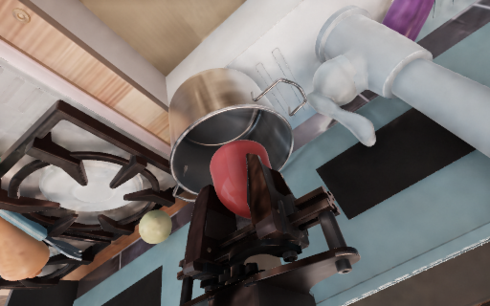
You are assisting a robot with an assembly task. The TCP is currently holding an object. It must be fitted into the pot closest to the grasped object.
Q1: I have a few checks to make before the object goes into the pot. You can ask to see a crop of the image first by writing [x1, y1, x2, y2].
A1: [100, 20, 340, 260]
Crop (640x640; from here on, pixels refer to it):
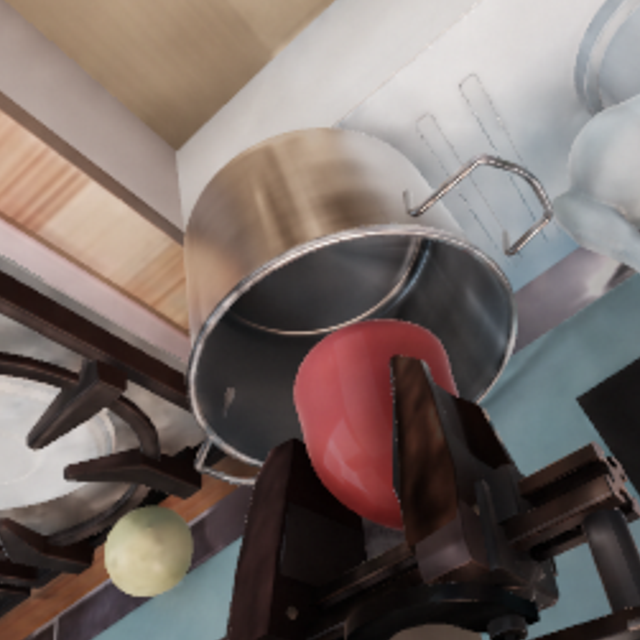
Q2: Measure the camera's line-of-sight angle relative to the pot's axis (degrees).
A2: 49
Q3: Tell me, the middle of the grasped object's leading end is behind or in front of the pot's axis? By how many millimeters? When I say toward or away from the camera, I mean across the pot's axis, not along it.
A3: 4.4 mm in front
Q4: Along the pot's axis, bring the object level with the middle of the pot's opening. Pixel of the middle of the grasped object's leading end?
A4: (361,363)
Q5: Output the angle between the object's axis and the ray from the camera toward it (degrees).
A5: 53
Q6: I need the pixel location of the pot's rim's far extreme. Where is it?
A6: (395,455)
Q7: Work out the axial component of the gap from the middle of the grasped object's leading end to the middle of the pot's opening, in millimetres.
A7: 2.5
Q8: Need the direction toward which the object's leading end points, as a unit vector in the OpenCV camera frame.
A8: [-0.30, -0.73, 0.62]
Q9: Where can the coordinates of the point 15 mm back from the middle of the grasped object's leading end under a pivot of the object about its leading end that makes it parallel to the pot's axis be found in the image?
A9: (380,412)
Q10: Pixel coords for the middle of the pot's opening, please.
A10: (363,374)
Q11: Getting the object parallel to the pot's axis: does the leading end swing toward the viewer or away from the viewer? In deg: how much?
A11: 4 degrees away
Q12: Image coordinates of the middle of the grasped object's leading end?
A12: (364,370)
